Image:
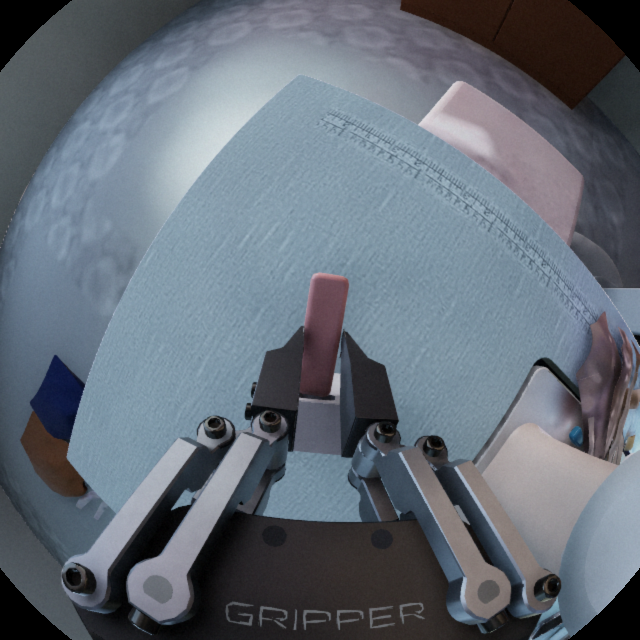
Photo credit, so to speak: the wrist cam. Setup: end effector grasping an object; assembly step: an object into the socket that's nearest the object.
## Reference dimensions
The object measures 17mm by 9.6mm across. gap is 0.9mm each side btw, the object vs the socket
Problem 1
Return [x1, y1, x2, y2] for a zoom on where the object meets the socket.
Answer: [220, 270, 390, 440]
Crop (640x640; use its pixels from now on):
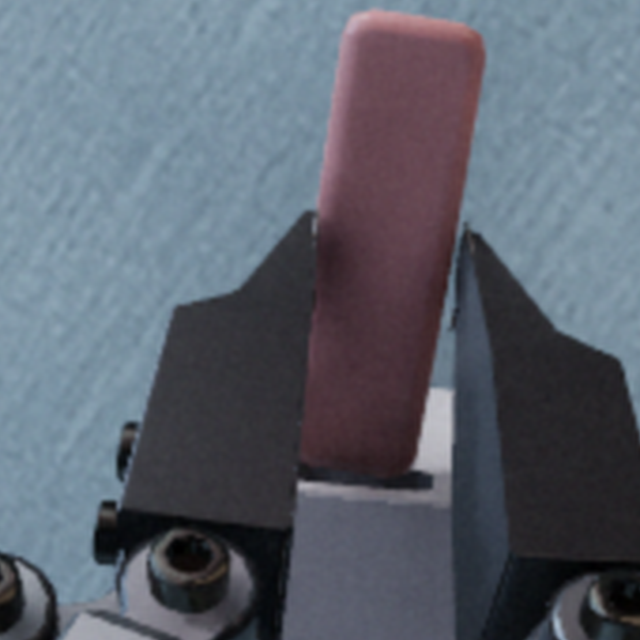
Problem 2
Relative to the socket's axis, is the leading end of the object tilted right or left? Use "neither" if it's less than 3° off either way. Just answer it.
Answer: left
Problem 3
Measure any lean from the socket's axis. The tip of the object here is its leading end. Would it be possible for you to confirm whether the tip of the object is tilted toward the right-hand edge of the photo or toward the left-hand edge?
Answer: It is tilted toward the left-hand edge.
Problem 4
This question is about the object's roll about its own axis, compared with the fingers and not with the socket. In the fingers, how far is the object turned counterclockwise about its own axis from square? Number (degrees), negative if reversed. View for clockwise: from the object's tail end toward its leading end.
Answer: -5
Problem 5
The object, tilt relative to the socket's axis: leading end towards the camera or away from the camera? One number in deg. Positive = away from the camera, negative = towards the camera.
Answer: 12
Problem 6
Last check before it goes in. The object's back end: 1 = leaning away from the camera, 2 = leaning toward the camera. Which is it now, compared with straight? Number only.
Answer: 2
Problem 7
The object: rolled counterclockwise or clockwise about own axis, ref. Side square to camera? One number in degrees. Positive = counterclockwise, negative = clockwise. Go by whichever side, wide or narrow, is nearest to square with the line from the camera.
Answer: -1
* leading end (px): (348, 461)
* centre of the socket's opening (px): (361, 475)
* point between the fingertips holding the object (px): (386, 223)
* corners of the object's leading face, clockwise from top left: (294, 437), (408, 456), (406, 486), (285, 466)
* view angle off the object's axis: 64°
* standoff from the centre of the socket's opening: 1.6 mm
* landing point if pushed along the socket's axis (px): (347, 473)
